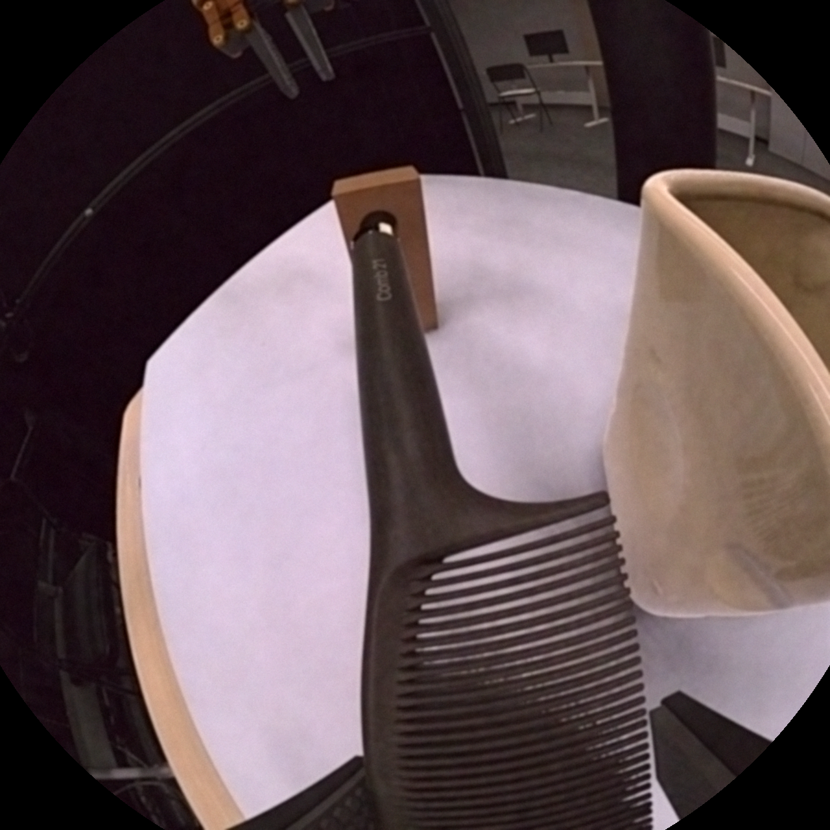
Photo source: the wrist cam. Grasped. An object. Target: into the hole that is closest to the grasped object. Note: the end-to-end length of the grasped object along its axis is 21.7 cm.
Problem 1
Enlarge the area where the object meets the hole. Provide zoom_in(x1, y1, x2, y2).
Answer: zoom_in(250, 100, 500, 350)
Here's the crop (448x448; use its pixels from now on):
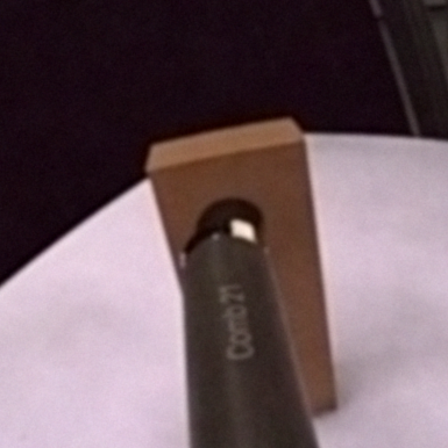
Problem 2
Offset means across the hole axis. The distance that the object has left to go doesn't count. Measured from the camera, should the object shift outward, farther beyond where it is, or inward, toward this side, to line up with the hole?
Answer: Outward
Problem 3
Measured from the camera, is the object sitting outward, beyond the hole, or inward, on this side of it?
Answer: Inward
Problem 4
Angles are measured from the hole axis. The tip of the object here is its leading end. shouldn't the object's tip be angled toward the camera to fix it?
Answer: no
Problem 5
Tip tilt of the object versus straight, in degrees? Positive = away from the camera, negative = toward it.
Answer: -5°
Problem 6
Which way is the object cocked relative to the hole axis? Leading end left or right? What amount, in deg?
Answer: 0 degrees
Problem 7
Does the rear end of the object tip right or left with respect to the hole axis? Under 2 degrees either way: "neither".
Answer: neither
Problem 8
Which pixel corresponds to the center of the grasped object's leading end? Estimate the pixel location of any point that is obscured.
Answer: (223, 254)
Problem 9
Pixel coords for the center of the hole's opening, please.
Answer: (230, 229)
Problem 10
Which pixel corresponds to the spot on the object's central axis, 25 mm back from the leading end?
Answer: (233, 315)
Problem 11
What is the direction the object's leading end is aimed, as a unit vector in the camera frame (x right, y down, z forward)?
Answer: [-0.16, -0.84, 0.52]
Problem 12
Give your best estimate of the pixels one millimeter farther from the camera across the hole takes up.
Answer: 3.3
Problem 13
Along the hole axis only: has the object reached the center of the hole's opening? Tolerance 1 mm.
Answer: no
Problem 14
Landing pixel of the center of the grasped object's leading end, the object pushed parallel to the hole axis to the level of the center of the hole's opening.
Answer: (217, 207)
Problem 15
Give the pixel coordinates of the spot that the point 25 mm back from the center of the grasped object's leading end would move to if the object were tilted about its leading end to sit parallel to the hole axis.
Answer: (230, 305)
